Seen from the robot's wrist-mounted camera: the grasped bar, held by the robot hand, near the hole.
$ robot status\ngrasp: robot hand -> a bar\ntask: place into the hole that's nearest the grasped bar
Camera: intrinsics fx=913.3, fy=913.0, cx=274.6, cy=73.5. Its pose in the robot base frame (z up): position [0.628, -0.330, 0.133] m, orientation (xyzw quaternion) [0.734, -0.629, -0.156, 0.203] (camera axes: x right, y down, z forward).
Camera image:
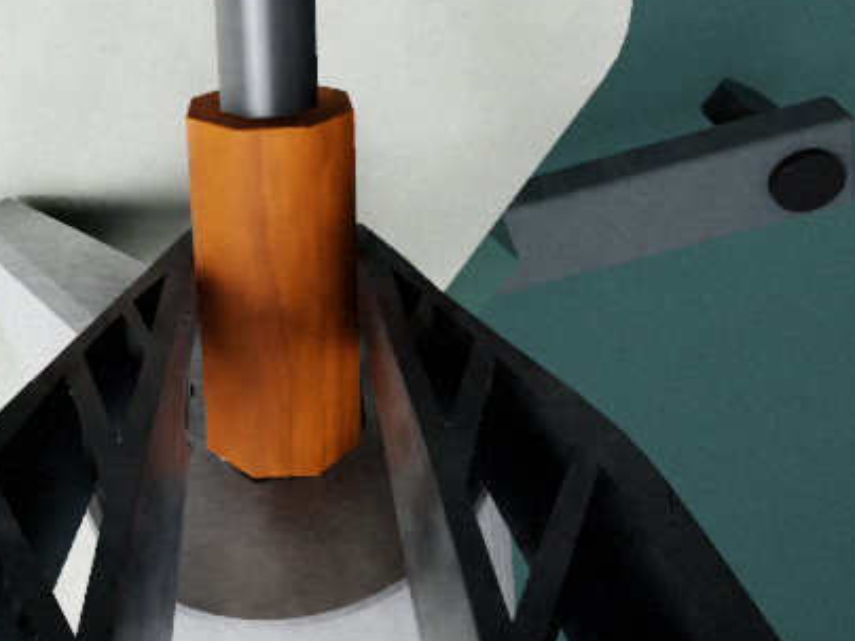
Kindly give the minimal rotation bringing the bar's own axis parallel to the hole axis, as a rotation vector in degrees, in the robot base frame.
[5, -14, 7]
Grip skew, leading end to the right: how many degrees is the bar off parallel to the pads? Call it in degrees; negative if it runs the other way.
-0.4
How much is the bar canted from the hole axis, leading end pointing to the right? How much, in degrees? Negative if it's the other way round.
-9.7
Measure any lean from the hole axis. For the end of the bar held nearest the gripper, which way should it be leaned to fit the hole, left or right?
left
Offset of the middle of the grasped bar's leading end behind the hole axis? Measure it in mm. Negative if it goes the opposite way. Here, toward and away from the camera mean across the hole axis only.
-6.5
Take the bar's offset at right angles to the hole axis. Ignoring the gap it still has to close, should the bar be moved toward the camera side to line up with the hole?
No
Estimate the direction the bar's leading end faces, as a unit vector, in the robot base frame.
[-0.95, -0.19, 0.26]
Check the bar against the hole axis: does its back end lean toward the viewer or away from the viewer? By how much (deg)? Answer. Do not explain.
away, 14.0°
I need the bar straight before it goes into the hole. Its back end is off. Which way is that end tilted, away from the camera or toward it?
Away from the camera.
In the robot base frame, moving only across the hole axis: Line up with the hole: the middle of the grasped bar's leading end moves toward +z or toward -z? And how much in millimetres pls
-z, 6.5 mm
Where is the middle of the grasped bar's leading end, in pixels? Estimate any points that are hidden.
(283, 428)
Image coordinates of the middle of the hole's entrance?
(285, 409)
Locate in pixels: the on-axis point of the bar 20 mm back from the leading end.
(276, 268)
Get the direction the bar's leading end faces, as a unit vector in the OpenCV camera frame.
[0.04, 0.97, 0.25]
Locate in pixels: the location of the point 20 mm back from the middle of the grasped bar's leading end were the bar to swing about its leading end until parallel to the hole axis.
(252, 299)
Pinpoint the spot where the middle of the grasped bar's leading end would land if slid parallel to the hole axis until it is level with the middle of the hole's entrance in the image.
(290, 454)
